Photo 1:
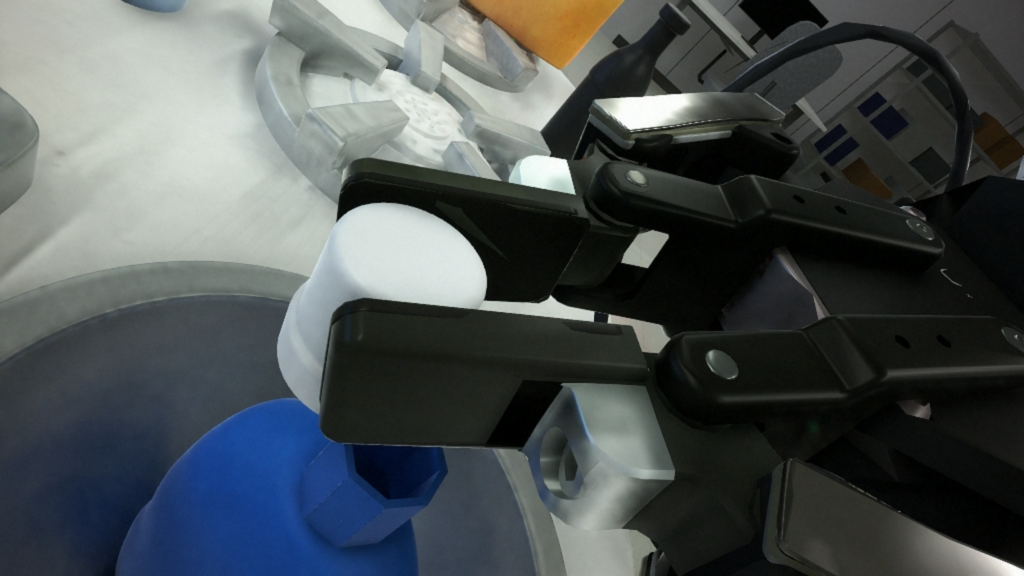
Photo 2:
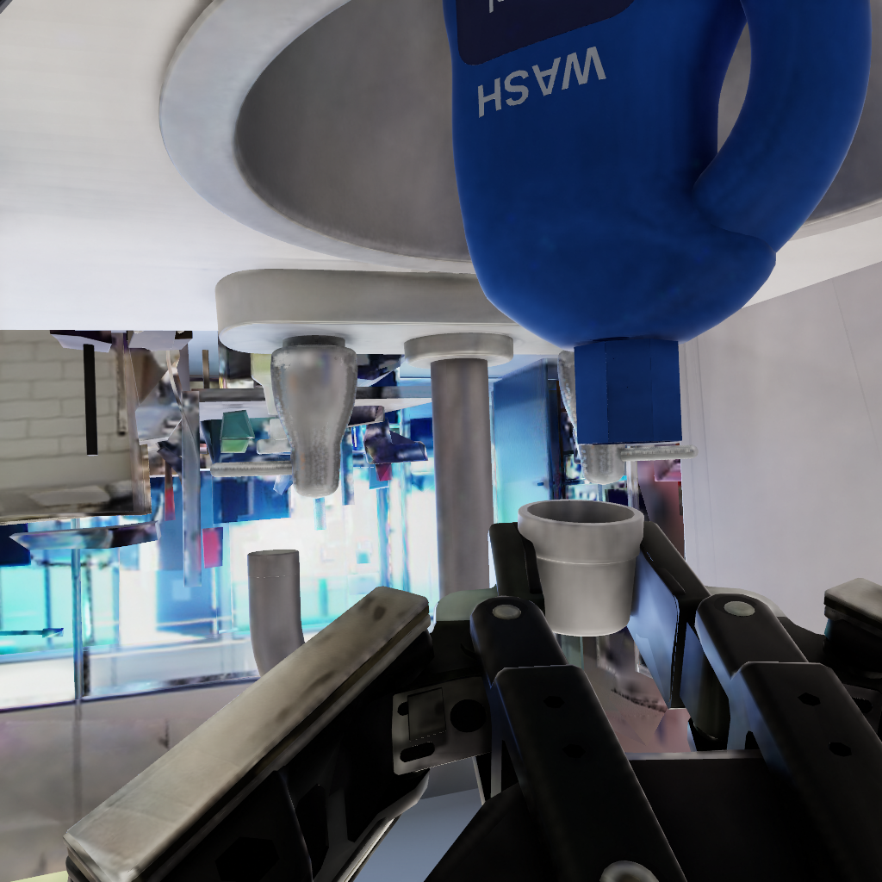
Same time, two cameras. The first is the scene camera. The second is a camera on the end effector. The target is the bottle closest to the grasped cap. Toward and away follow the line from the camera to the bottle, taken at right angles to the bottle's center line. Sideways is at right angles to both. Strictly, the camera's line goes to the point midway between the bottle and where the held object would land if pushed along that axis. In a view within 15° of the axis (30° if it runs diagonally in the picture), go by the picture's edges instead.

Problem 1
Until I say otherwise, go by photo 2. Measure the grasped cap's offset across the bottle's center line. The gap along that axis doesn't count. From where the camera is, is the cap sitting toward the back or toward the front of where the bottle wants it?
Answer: back

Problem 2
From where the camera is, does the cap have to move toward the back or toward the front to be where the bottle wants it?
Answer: front

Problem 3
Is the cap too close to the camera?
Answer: No.

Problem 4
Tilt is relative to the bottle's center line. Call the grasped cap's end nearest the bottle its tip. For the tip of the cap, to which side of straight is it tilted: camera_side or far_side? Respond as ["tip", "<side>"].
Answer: ["tip", "camera_side"]

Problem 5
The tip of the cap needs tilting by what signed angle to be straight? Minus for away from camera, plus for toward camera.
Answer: -9°

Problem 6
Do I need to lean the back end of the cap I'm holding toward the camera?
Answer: Yes.

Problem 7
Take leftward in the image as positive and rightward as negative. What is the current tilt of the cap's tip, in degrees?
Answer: -5°

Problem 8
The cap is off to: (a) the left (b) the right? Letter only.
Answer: a

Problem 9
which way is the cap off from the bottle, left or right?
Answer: left
